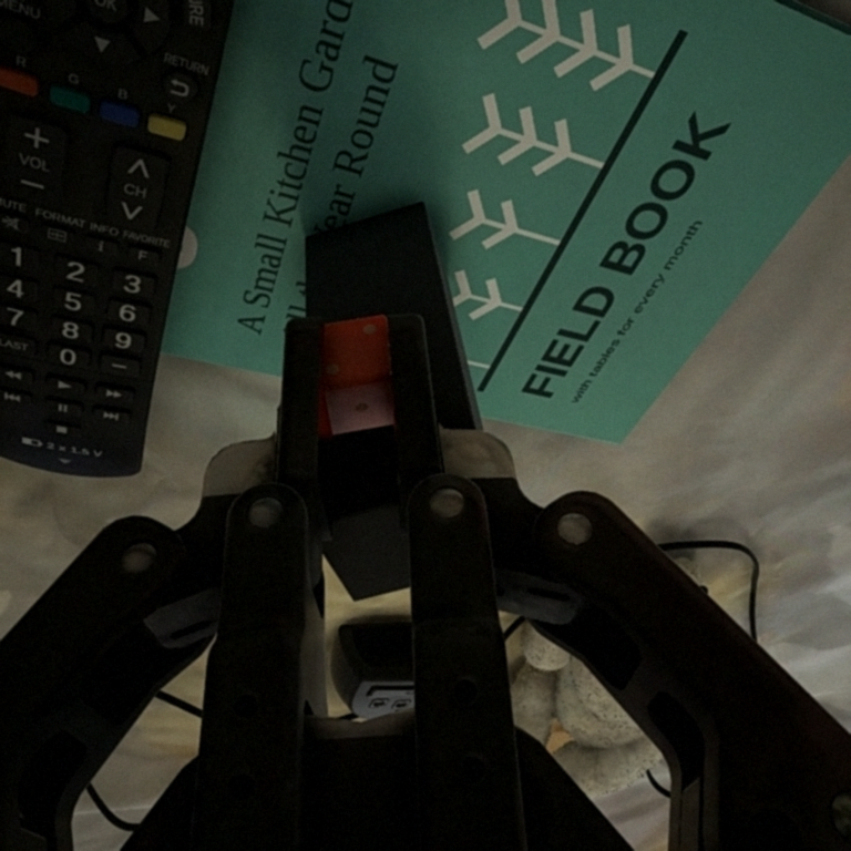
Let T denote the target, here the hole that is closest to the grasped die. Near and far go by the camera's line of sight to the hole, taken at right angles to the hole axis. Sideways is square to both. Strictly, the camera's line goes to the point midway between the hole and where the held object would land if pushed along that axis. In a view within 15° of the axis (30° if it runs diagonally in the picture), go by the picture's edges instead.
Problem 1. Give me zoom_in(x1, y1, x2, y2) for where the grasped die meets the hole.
zoom_in(270, 290, 490, 510)
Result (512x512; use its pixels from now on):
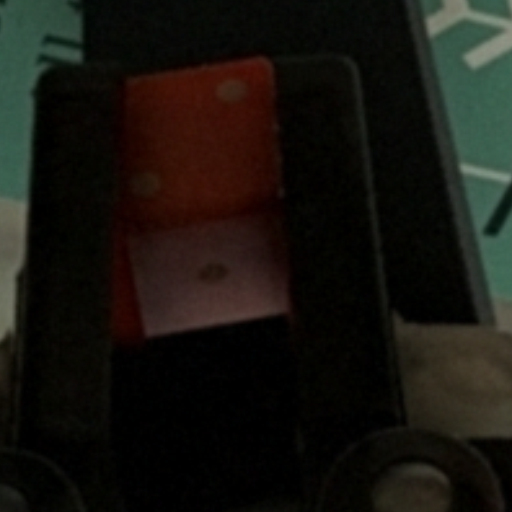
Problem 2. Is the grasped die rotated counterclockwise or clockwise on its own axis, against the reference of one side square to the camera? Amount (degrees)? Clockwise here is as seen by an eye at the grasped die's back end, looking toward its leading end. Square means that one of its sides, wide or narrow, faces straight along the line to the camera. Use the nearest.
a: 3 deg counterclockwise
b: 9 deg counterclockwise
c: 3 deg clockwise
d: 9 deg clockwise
a
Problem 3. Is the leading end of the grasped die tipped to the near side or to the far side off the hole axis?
far side
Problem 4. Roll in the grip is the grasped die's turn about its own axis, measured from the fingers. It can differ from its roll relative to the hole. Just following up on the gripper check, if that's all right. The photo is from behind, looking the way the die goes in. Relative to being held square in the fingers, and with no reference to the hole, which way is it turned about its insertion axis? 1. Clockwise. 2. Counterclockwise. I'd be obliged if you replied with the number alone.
2
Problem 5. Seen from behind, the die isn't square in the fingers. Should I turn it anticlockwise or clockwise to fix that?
clockwise
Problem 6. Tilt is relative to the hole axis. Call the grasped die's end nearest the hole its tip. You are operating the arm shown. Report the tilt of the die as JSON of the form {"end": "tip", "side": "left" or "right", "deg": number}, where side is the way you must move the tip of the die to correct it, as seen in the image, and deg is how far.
{"end": "tip", "side": "right", "deg": 11}
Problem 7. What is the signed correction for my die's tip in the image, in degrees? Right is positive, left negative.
11°
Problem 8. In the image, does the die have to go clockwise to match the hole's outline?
Yes.
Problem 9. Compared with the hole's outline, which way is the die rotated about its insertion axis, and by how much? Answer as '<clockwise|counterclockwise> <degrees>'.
counterclockwise 4
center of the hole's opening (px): [246, 335]
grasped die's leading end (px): [206, 258]
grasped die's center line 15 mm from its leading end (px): [190, 145]
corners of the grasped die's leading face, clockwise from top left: [104, 205], [279, 175], [312, 314], [128, 347]
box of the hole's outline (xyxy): [147, 239, 355, 438]
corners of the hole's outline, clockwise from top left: [147, 292], [333, 239], [355, 382], [153, 438]
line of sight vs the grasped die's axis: 38 deg
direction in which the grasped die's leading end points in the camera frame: [0.01, 0.58, 0.81]
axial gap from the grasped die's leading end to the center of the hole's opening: 10.4 mm
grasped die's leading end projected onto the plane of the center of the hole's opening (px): [243, 335]
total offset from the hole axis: 0.3 mm
